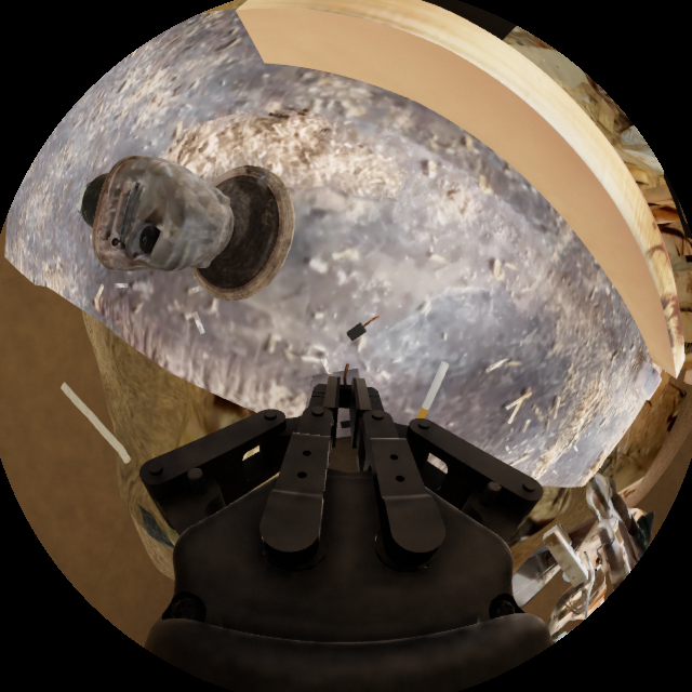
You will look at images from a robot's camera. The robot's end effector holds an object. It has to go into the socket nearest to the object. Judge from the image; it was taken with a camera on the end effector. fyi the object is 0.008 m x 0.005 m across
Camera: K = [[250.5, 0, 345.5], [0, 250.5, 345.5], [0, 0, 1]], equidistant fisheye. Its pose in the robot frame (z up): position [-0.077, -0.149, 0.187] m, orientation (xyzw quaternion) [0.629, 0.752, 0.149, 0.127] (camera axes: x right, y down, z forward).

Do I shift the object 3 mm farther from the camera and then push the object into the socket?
No. That move goes the wrong way. Swing the object's rear end 15° left and 5° farther from the camera, pivoting on its leading end. Move the object 3 mm closer to the camera. Then guide it straight in.

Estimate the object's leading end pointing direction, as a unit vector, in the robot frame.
[0.99, 0.10, -0.05]

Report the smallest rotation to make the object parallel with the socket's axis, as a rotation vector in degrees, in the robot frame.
[1, -3, 16]

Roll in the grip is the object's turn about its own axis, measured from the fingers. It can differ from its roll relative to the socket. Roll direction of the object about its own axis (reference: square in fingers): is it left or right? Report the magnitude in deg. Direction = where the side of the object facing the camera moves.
Can't tell exactly from this view: somewhere between 12° left and 19° right. I'd look again from closer, or from another side.

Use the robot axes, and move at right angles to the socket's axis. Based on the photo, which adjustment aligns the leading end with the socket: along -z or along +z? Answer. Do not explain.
+z

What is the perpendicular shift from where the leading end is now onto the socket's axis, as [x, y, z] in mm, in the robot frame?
[0.0, 0.0, 3.1]

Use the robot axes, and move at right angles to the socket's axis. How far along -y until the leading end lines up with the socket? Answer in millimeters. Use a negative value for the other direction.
0

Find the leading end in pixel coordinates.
(343, 405)

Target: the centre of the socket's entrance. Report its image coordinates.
(347, 424)

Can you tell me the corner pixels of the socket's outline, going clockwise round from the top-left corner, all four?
(339, 421), (355, 419), (355, 426), (339, 428)

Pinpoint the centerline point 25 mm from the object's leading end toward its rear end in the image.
(347, 370)

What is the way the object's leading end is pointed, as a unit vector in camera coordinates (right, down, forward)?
[-0.08, 0.90, 0.43]

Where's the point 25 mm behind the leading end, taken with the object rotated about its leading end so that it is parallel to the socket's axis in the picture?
(335, 369)

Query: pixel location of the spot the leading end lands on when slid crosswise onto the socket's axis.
(343, 408)

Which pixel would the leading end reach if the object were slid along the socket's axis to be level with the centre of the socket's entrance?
(347, 420)
